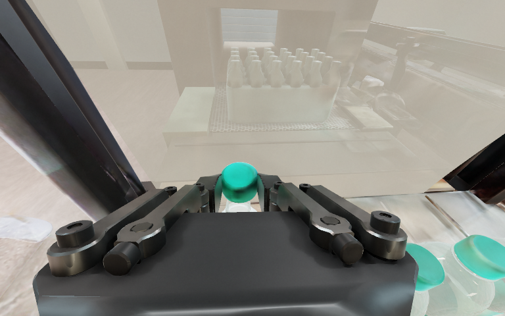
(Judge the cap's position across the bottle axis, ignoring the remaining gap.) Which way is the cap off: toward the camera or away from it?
Toward the camera, 2.8 mm.

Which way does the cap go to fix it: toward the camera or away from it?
Away from the camera, 2.8 mm.

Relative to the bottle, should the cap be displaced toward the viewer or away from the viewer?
Away from the viewer

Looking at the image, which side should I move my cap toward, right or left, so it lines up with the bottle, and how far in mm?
Left, 2.0 mm

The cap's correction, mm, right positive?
-2.0 mm
